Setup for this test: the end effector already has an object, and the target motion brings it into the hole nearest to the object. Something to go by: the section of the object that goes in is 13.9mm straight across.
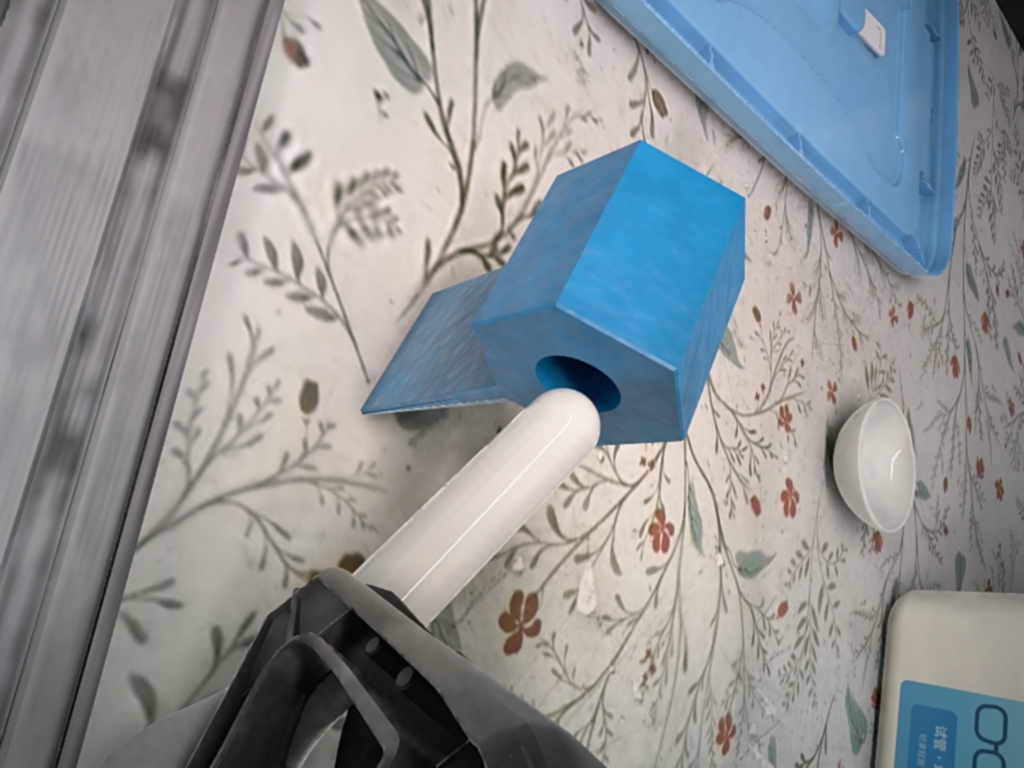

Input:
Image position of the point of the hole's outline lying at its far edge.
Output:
[568, 404]

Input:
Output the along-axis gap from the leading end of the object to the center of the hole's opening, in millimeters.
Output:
6 mm

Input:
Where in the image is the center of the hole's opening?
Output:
[577, 384]

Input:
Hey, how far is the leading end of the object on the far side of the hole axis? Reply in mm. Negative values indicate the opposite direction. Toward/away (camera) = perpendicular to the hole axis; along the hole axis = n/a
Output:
-8

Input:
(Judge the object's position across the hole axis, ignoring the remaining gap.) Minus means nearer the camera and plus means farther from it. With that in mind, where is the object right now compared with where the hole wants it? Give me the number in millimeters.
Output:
-8 mm

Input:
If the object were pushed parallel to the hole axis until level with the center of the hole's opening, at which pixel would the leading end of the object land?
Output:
[601, 371]

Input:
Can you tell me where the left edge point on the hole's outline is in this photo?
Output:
[535, 365]

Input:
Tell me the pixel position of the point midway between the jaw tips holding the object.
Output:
[362, 640]

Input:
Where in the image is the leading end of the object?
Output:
[588, 400]

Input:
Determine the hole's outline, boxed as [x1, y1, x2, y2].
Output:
[535, 355, 620, 411]

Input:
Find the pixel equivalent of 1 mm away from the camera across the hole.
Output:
2.6

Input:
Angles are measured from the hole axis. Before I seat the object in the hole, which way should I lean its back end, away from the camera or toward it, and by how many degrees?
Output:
Toward the camera, by 11.9 degrees.

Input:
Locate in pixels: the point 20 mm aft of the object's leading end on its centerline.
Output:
[507, 481]

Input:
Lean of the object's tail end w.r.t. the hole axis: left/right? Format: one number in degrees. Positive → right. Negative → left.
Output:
-19.3

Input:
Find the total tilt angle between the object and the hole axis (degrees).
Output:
22.5°
